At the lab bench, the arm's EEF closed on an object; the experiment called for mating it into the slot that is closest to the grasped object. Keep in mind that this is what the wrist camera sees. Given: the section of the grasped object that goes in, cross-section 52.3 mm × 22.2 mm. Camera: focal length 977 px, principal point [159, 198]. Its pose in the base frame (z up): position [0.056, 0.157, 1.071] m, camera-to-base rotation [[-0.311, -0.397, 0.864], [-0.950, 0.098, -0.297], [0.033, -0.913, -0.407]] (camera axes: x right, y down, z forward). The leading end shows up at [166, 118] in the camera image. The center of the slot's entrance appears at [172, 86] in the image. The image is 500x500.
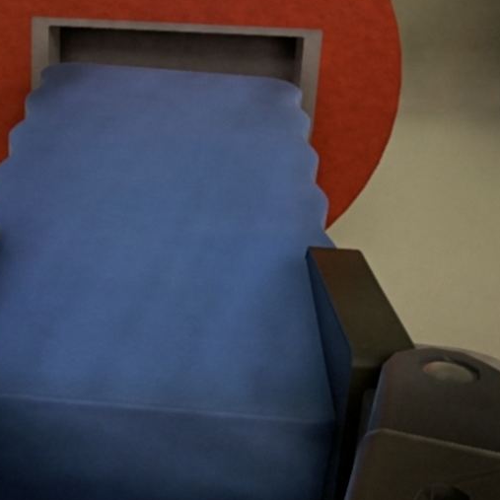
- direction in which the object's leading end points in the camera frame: [0.05, -0.46, 0.89]
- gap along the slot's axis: 9.0 mm
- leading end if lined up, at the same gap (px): [170, 99]
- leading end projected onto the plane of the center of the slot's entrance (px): [168, 104]
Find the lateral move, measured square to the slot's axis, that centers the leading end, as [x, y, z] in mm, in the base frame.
[-0.3, -0.7, 4.2]
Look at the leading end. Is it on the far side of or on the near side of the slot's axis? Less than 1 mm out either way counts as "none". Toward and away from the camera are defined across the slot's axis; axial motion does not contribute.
far side
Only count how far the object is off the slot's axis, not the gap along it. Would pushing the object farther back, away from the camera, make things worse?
Yes
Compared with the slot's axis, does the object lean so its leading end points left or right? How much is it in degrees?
left, 0.6°
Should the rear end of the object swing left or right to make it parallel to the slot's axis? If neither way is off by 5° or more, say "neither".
neither
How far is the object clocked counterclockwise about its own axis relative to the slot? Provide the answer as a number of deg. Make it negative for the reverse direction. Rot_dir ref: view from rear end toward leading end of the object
-2.0
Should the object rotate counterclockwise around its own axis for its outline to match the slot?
yes
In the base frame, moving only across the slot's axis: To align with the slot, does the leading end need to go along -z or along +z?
+z
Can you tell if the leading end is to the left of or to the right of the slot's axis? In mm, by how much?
left, 0.3 mm
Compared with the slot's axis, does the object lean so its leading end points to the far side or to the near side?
near side
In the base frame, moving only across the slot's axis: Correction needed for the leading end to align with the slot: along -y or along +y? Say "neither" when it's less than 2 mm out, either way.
neither
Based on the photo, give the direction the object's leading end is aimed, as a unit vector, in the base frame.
[0.93, -0.36, 0.06]
